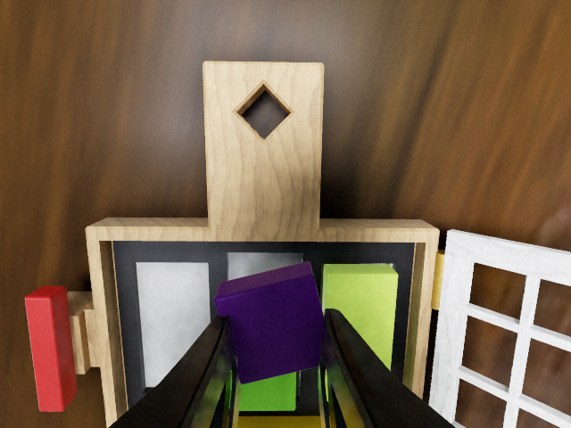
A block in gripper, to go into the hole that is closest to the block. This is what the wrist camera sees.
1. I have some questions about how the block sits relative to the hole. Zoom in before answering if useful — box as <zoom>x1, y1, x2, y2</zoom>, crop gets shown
<zoom>80, 120, 330, 370</zoom>
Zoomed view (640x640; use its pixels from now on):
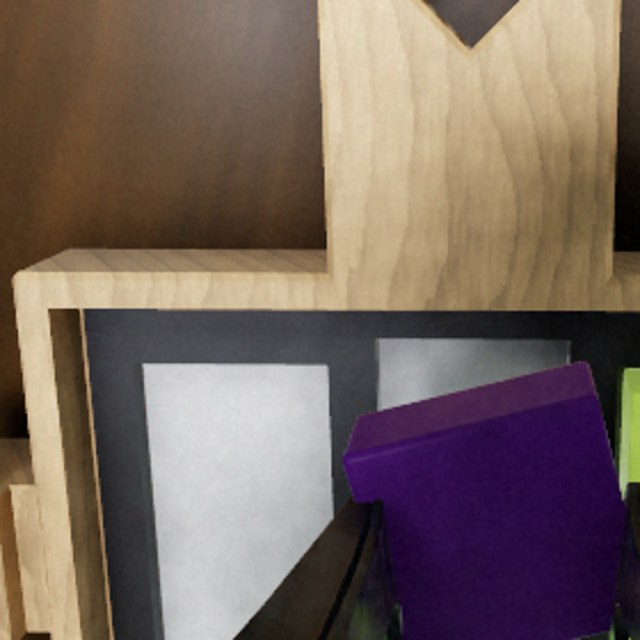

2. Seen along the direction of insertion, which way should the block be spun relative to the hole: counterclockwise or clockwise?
It should be spun clockwise.

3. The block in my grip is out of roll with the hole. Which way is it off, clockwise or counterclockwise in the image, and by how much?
Counterclockwise, by 15°.

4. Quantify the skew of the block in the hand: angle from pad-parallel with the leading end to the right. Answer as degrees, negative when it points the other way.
0

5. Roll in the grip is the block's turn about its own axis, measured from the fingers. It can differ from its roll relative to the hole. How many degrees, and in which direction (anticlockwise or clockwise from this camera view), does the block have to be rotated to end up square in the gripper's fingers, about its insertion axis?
13°, clockwise

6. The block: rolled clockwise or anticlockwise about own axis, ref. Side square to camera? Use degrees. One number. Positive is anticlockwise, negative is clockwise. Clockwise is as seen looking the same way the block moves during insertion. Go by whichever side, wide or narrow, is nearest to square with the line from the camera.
14

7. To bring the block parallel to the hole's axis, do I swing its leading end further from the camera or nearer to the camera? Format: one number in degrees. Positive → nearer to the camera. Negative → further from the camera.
-1

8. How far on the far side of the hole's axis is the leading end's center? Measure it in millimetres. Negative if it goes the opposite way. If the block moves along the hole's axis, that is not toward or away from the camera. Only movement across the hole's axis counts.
-7.7

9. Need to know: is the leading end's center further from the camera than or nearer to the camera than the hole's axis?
Nearer
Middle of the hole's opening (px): (473, 430)
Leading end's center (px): (500, 491)
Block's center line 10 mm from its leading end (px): (500, 537)
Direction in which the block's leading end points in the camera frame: [-0.03, -0.22, 0.98]
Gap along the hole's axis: 34.4 mm
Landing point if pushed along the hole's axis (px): (502, 385)
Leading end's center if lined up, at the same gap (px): (461, 549)
